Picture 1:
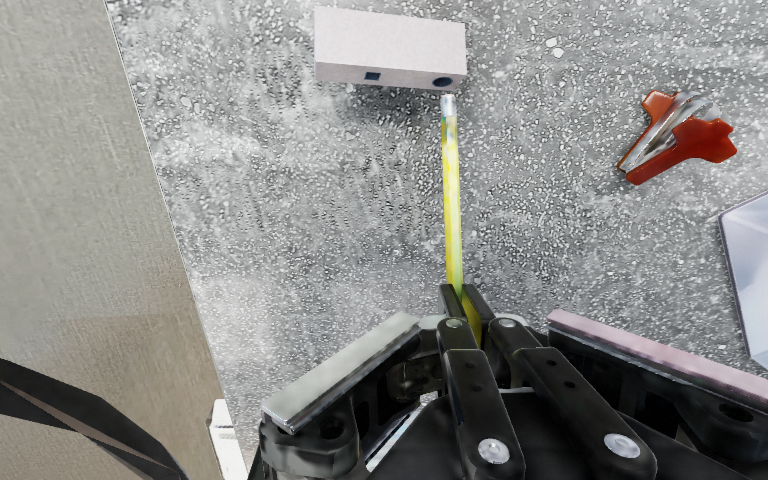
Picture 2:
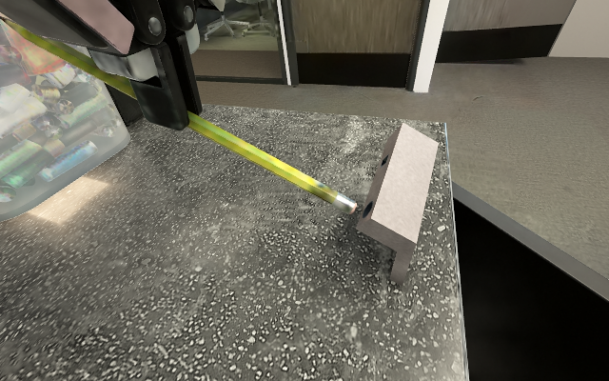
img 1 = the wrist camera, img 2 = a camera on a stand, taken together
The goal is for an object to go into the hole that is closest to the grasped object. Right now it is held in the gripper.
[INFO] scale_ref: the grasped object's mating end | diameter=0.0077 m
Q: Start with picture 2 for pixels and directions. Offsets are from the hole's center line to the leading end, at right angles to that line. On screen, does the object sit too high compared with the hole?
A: No
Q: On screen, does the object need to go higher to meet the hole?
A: Yes
